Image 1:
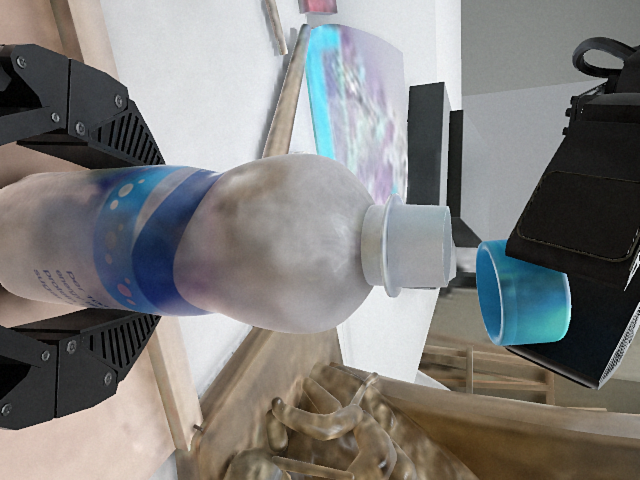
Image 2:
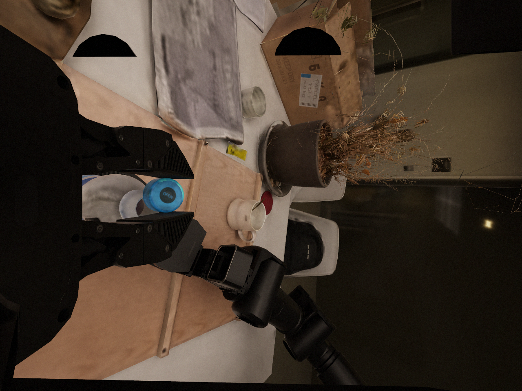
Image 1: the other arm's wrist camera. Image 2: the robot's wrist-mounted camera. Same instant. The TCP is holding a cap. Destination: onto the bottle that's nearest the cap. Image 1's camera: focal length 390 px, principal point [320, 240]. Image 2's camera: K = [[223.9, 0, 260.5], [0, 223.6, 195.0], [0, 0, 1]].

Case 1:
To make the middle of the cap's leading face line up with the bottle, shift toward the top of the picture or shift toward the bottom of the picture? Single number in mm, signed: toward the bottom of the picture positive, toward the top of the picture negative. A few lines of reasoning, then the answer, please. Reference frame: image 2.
Leading end at [160, 194], bottle at [147, 208]
Gap along the axis ≈ 11.6 mm
Pushed straight on, it lands at [152, 194]
Its miss has a component of 14.2 px toward the top of the picture
Scale that way ≈ 1.07 px/mm
Offset = 14.2 / 1.07 = 13.3 mm
Final answer: 13.3
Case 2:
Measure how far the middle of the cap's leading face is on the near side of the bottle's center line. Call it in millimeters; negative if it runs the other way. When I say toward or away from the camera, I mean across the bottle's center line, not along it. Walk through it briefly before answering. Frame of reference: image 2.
Image 2: leading end at [160, 194], bottle at [147, 208]
Image 1: leading end at [487, 292], bottle at [447, 246]
Let g be the gap along the axis, d the offset away from image 2's camera, and s the offset downward in image 2
s ≈ -13.3 mm
In image 2 it looks 8.7 mm out along the axis: 0.55 g + 0.84 d + 0.04 s = 8.7
In image 1 it looks 11.8 mm out along the axis: 0.99 g - 0.09 d - 0.05 s = 11.8
Solving: g = 11.6 mm, d = 3.4 mm
Final answer: -3.4
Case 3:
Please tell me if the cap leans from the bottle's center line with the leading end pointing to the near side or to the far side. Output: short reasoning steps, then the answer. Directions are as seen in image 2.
If it were straight, the cap would be seen about 35° from end-on
It's seen about 20° from end-on
Its rear end leans 35 - 20 = 15° to the near side, so its leading end points to the far side
Final answer: Far side
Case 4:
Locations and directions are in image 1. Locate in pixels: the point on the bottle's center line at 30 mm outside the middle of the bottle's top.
[561, 249]
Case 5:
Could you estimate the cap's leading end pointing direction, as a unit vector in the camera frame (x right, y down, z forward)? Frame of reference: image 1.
[-0.98, 0.10, 0.17]
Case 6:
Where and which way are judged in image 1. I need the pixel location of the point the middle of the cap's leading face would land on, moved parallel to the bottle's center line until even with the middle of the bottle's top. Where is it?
[447, 289]
